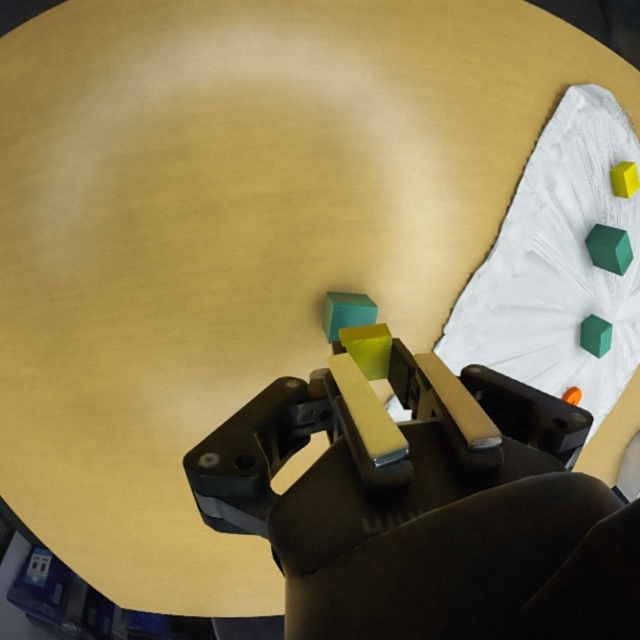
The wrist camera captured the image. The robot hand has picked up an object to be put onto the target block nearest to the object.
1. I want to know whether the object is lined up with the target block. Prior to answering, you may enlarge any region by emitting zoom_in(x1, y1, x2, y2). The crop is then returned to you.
zoom_in(300, 260, 420, 380)
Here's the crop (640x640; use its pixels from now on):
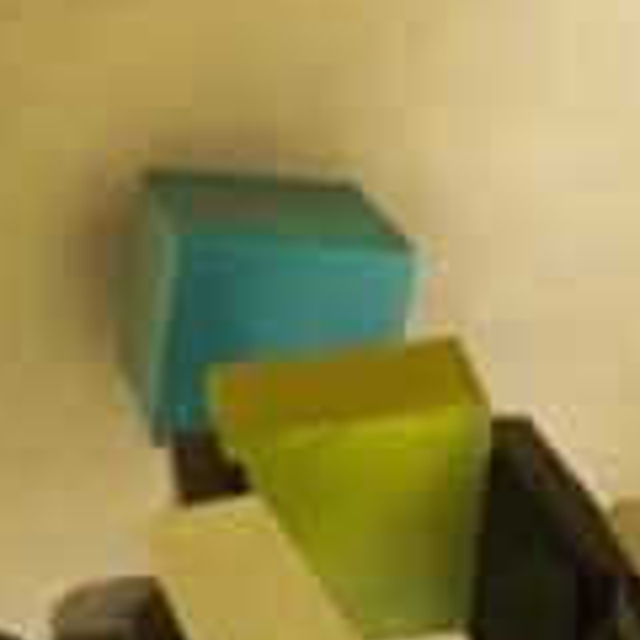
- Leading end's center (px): [341, 461]
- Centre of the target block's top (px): [286, 351]
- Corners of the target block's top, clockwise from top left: [181, 233], [422, 249], [382, 458], [151, 451]
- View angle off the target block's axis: 28 deg
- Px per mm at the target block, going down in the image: 7.7
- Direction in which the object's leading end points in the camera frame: [-0.04, -0.43, 0.90]
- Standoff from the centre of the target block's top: 30.8 mm
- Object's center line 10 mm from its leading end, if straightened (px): [369, 506]
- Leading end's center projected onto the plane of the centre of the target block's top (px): [270, 345]
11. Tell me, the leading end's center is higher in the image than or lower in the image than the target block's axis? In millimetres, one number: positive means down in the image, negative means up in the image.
-0.9
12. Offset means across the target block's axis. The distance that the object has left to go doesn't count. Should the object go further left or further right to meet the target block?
right
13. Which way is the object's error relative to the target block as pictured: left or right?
Left
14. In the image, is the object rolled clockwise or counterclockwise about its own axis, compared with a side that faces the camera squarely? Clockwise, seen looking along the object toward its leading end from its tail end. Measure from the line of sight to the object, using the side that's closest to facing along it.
Clockwise
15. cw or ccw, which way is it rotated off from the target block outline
ccw
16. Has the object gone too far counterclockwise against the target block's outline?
Yes
